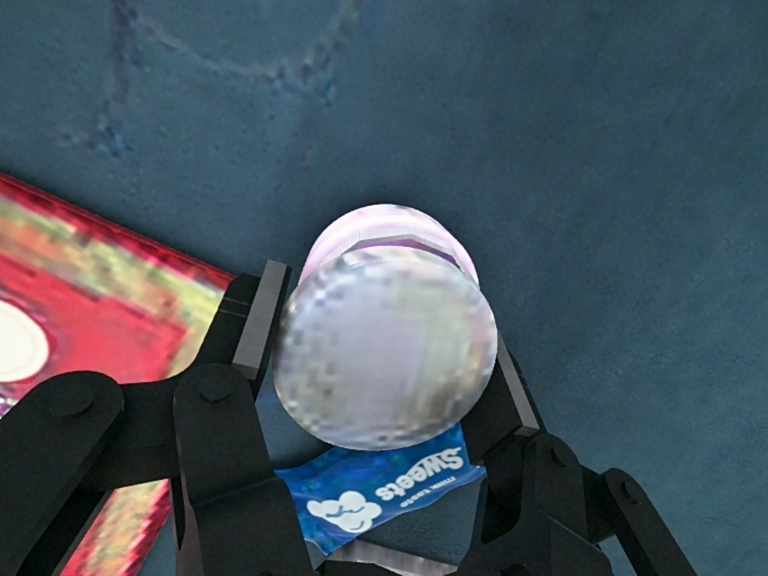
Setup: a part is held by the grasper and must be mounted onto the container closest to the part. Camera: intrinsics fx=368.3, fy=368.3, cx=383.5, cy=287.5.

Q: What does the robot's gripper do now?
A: Swing the part's back end 4 degrees left, pivoting on its leading end. Shift the part 4.6 mm right and 2.4 mm toward the camera. Then slide it straight on.
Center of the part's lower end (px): [384, 347]
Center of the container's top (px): [394, 320]
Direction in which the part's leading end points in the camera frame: [-0.15, -0.40, 0.90]
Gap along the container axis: 9.4 mm
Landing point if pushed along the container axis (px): [381, 329]
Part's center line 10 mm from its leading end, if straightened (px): [387, 368]
